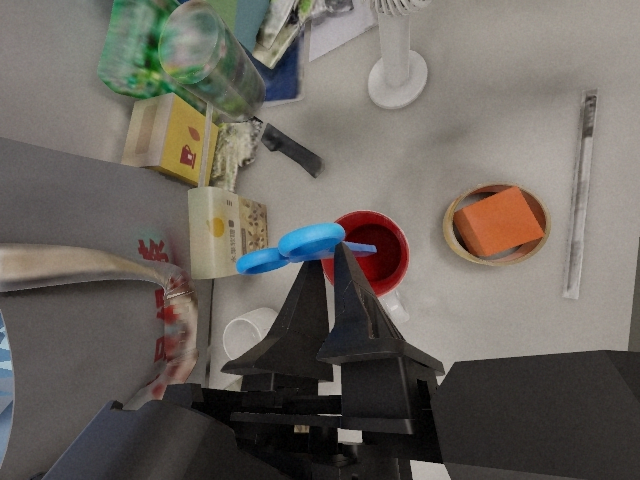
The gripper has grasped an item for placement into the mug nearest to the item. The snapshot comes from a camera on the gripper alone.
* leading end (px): [371, 251]
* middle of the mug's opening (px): [362, 254]
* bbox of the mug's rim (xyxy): [322, 213, 406, 296]
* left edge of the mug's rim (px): [321, 254]
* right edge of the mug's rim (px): [407, 255]
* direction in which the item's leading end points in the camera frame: [0.57, 0.05, 0.82]
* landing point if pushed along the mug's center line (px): [371, 251]
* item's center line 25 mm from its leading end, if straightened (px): [368, 251]
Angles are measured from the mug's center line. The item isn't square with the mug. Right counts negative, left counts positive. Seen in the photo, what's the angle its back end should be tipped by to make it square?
-17°
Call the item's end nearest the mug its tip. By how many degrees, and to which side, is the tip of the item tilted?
17° to the right
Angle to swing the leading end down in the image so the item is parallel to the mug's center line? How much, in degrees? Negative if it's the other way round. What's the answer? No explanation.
-1
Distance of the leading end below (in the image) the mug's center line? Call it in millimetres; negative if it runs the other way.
-3
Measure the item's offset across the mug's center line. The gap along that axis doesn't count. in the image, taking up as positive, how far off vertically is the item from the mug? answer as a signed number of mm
+3 mm
